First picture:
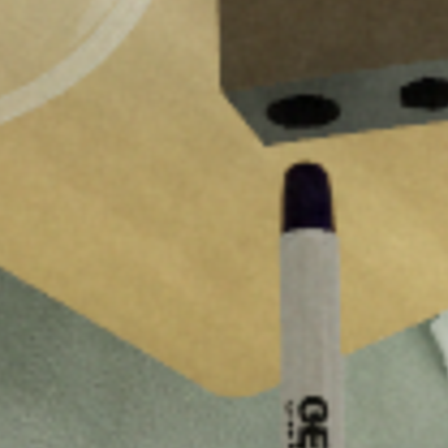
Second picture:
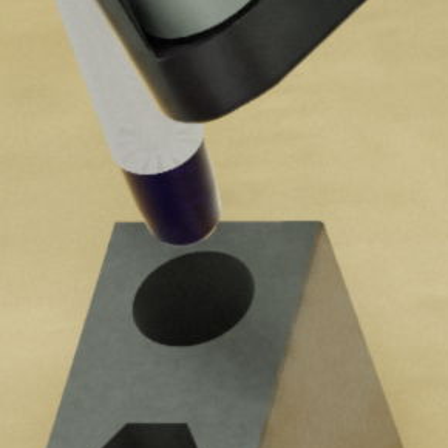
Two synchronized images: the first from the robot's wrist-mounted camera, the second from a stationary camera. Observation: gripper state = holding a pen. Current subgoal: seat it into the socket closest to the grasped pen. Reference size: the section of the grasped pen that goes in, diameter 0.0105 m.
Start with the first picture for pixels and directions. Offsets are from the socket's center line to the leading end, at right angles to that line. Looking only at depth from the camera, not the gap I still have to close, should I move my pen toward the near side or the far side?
Toward the far side.
